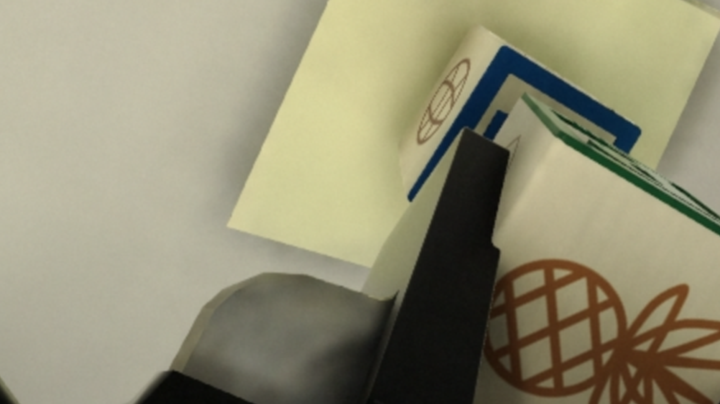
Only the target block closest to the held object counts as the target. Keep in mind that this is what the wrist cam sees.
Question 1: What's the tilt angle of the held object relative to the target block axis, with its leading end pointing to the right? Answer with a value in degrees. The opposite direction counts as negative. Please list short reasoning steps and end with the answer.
Leading end at (556, 234)
20 mm back along its center line: (587, 296)
If it were straight, that would be at (607, 311)
The difference has a component of 19.6 px to the left
At about 8.68 px/mm, that's 19.6 / 8.68 = 2.3 mm
Its back end leans asin(2.3 / 20) = 7° that way, so its leading end points to the right
Answer: 7

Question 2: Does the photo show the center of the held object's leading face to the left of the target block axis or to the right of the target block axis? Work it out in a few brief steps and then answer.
Leading end at (556, 234), target block at (530, 163)
Gap along the axis ≈ 18.6 mm
Pushed straight on, it lands at (525, 187)
Its miss has a component of 5.3 px to the left
Scale that way ≈ 5.89 px/mm
Offset = 5.3 / 5.89 = 0.9 mm
Answer: left

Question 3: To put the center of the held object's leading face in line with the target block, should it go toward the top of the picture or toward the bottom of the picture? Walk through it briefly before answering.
Leading end at (556, 234), target block at (530, 163)
Gap along the axis ≈ 18.6 mm
Pushed straight on, it lands at (525, 187)
Its miss has a component of 22.6 px toward the bottom of the picture
Scale that way ≈ 5.72 px/mm
Offset = 22.6 / 5.72 = 4.0 mm
Answer: up

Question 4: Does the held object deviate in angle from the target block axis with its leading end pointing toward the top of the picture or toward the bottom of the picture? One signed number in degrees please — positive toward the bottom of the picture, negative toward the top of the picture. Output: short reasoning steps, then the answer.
Leading end at (556, 234)
20 mm back along its center line: (587, 296)
If it were straight, that would be at (607, 311)
The difference has a component of 17.1 px toward the top of the picture
At about 8.28 px/mm, that's 17.1 / 8.28 = 2.1 mm
Its back end leans asin(2.1 / 20) = 6° that way, so its leading end points toward the bottom of the picture
Answer: 6

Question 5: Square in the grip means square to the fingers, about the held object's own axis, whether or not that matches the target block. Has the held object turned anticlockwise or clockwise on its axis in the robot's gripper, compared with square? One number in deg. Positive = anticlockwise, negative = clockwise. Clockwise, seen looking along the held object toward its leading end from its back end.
-1
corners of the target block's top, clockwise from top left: (503, 42), (645, 129), (554, 274), (404, 202)
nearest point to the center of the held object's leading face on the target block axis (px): (562, 207)
